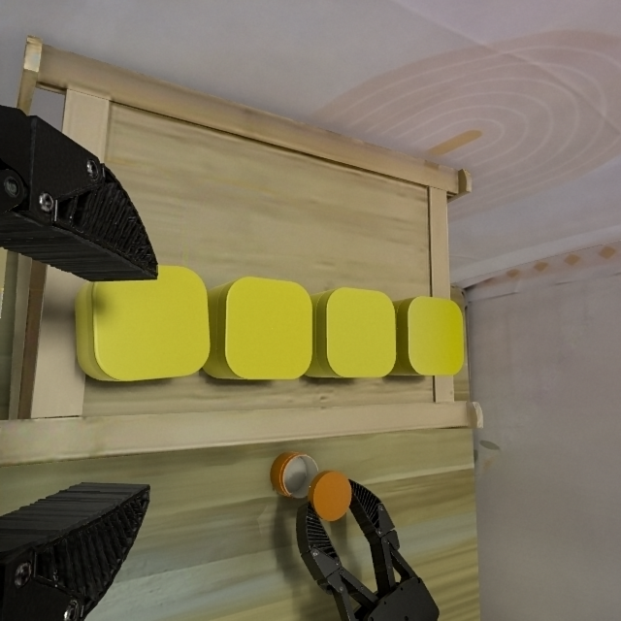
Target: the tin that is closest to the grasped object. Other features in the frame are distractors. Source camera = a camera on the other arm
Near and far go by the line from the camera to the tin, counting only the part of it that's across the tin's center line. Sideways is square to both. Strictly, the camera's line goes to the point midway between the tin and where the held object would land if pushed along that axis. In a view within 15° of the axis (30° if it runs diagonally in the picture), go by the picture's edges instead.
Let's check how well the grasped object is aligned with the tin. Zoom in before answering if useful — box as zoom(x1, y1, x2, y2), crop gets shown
zoom(250, 420, 380, 550)
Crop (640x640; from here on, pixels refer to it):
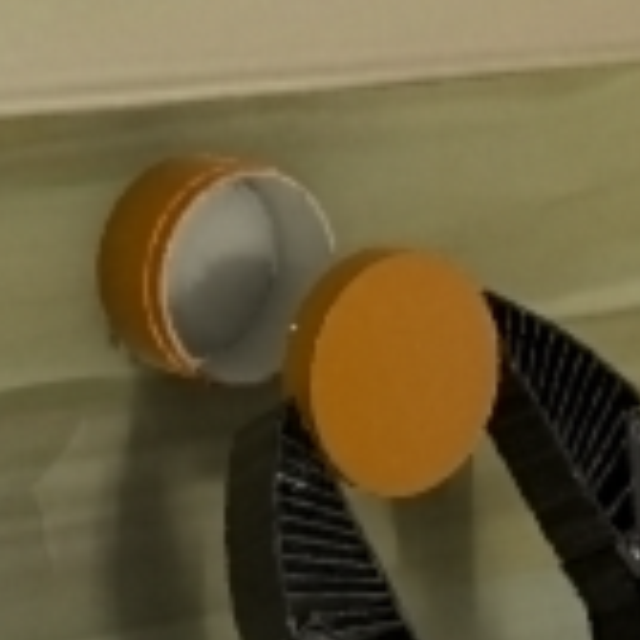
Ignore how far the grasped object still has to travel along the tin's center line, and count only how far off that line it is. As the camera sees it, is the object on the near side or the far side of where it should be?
the far side
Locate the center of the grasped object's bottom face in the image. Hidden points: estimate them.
(378, 365)
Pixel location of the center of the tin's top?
(251, 277)
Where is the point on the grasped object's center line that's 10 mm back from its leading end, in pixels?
(405, 372)
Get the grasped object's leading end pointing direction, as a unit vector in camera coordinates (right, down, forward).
[-0.56, 0.12, 0.82]
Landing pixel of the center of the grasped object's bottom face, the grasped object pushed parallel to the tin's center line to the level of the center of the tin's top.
(272, 333)
